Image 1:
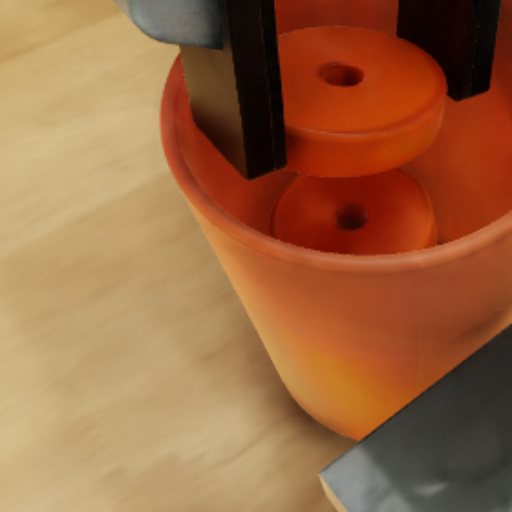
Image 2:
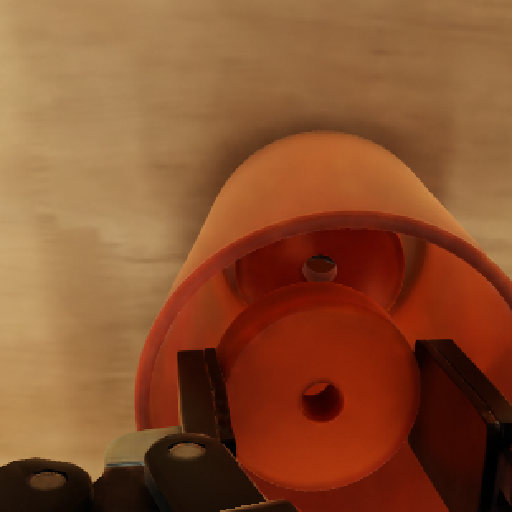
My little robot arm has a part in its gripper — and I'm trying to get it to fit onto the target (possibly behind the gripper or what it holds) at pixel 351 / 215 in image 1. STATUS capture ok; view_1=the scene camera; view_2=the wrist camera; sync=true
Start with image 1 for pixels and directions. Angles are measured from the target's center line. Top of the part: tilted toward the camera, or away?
Away

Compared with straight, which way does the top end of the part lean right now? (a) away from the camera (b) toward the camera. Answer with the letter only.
a

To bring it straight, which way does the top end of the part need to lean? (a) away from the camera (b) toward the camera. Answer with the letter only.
b

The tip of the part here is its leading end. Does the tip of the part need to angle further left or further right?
Further right

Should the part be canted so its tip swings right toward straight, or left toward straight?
Right

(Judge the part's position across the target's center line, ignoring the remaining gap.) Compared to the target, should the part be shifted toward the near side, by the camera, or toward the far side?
Toward the far side, 5.2 mm.

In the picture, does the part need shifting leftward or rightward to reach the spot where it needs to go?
It needs shifting rightward.
